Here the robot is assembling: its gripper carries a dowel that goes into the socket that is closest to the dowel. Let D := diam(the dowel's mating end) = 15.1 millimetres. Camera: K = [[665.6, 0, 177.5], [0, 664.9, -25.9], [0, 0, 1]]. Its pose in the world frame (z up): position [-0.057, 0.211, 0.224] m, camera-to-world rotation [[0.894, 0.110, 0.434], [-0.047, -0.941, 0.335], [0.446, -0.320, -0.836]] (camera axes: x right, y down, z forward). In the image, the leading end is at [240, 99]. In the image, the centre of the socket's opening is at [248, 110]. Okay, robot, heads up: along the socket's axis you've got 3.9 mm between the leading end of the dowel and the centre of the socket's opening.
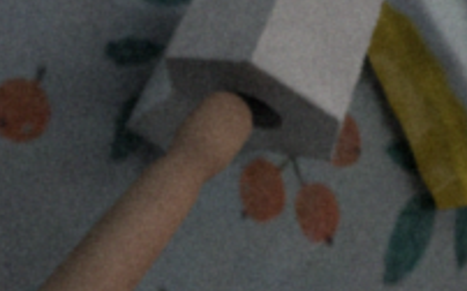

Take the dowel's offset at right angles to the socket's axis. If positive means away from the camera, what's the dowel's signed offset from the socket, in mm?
-13.6 mm
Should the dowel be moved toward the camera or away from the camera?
away from the camera
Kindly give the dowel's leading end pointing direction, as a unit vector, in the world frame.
[0.67, 0.73, 0.14]
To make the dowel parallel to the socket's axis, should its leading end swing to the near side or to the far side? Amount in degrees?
far side, 2°
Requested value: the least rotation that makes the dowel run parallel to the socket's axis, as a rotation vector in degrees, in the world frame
[-7, 4, 12]
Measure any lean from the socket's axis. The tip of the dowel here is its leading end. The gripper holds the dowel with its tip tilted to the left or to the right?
The tip is tilted to the right.
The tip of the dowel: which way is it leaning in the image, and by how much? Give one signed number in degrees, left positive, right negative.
-14°
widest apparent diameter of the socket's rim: 71 px
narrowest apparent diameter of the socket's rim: 27 px
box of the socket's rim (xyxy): [216, 90, 282, 129]
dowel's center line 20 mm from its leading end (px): [190, 160]
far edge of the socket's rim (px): [243, 122]
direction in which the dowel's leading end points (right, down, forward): [0.63, -0.65, 0.42]
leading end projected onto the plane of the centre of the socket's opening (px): [245, 86]
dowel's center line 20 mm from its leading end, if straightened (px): [209, 171]
